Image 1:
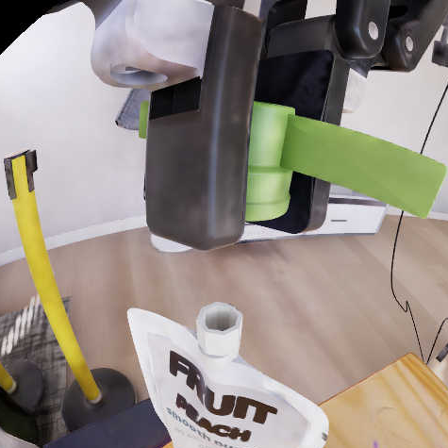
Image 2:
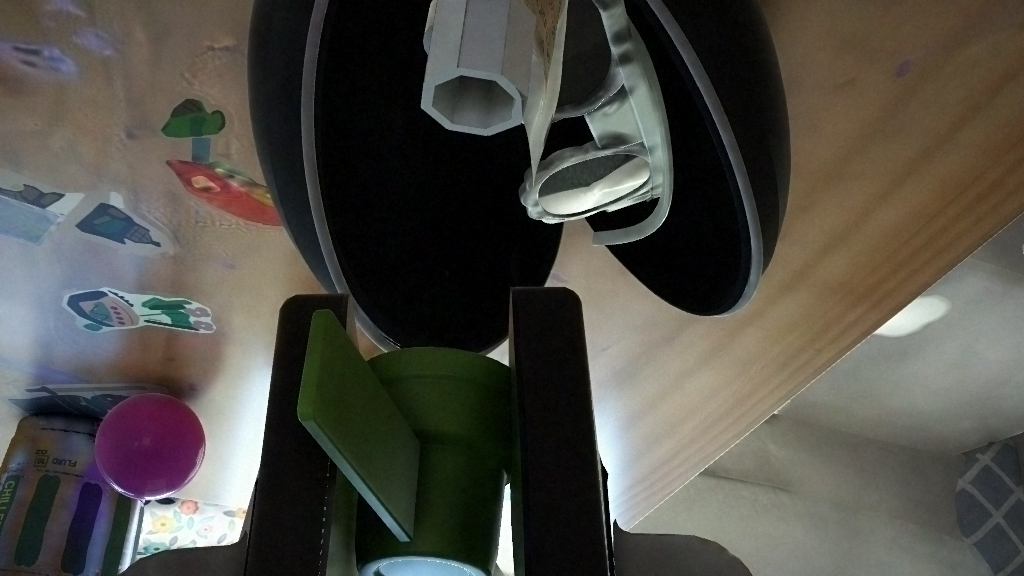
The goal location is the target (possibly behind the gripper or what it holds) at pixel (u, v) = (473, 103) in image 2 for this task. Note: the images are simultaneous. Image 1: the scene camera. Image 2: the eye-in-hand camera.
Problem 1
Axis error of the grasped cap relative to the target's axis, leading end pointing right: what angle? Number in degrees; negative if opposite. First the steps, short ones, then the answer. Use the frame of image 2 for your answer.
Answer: Leading end at (440, 386)
10 mm back along its center line: (431, 477)
If it were straight, that would be at (428, 479)
The difference has a component of 2.7 px right
At about 10.22 px/mm, that's 2.7 / 10.22 = 0.3 mm
Its rear end leans asin(0.3 / 10) = 2° that way, so its leading end points left
=> -2
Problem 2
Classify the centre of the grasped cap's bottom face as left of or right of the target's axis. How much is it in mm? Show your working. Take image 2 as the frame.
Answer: Leading end at (440, 386), target at (473, 103)
Gap along the axis ≈ 33.4 mm
Pushed straight on, it lands at (474, 121)
Its miss has a component of 2.8 px right
Scale that way ≈ 8.76 px/mm
Offset = 2.8 / 8.76 = 0.3 mm
=> Right, 0.3 mm
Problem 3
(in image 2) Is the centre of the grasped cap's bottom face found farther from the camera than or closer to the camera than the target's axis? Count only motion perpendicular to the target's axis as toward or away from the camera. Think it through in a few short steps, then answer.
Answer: Image 2: leading end at (440, 386), target at (473, 103)
Image 1: leading end at (240, 204), target at (219, 317)
Let g be the gap along the axis, d the offset away from image 2's camera, and s the offset to the right in image 2
s ≈ 0.3 mm
In image 2 it looks 28.8 mm out along the axis: 0.8 g + 0.6 d = 28.8
In image 1 it looks 21.9 mm out along the axis: 0.71 g - 0.58 d + 0.4 s = 21.9
Solving: g = 33.5 mm, d = 3.4 mm
=> Farther
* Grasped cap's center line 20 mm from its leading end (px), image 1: (257, 101)
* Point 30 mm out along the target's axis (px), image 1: (227, 213)
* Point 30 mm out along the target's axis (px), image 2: (443, 341)
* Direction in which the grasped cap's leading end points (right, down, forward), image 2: [0.05, -0.85, 0.53]
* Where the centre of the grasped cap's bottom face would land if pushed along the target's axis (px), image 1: (228, 324)
